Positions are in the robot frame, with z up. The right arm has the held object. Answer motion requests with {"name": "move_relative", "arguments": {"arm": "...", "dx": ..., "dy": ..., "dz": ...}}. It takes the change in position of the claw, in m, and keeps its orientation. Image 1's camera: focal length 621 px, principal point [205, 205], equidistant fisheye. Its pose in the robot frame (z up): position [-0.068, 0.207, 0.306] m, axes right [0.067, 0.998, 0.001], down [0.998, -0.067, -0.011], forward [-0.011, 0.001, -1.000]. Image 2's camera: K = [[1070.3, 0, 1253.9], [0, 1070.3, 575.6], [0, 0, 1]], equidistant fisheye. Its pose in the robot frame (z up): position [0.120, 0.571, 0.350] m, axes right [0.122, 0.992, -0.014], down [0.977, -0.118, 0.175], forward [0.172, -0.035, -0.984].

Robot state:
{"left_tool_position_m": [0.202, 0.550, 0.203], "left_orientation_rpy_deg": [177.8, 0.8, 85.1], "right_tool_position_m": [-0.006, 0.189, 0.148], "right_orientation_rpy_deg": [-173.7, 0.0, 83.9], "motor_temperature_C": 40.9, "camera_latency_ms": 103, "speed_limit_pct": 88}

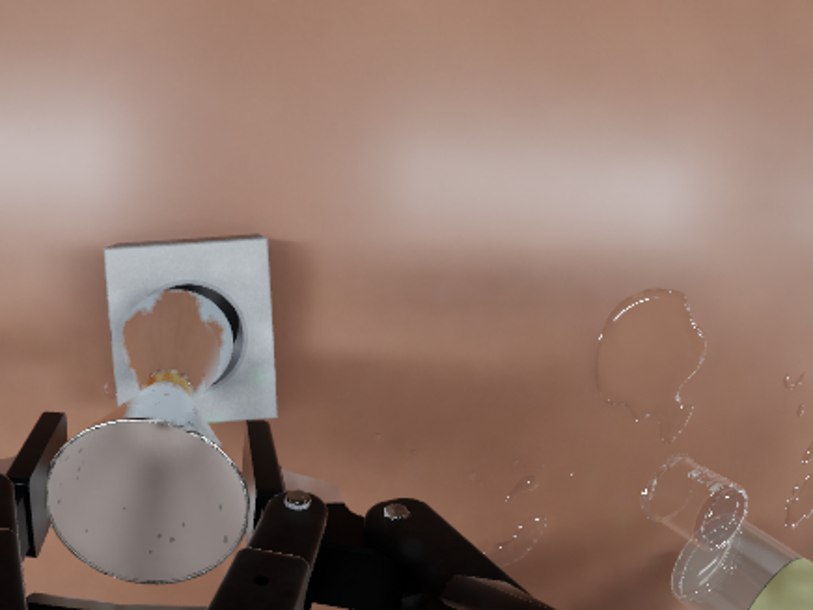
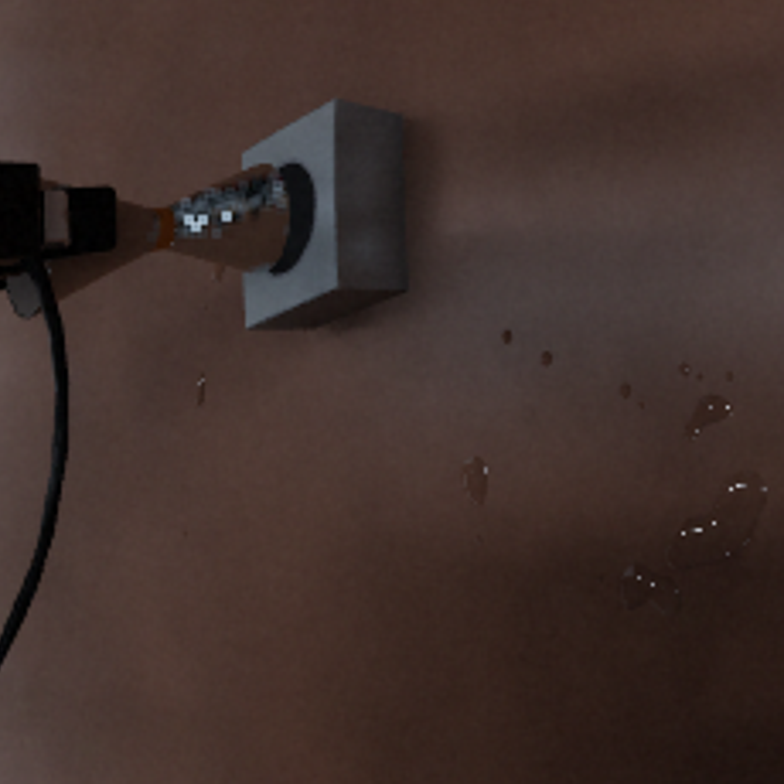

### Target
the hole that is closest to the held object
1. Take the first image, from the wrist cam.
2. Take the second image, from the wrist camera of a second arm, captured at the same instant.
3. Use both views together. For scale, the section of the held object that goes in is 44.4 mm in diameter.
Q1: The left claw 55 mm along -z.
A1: {"name": "move_relative", "arguments": {"arm": "left", "dx": 0.000, "dy": 0.000, "dz": -0.055}}
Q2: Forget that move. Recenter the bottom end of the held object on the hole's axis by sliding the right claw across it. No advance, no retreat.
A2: {"name": "move_relative", "arguments": {"arm": "right", "dx": 0.000, "dy": 0.004, "dz": 0.000}}
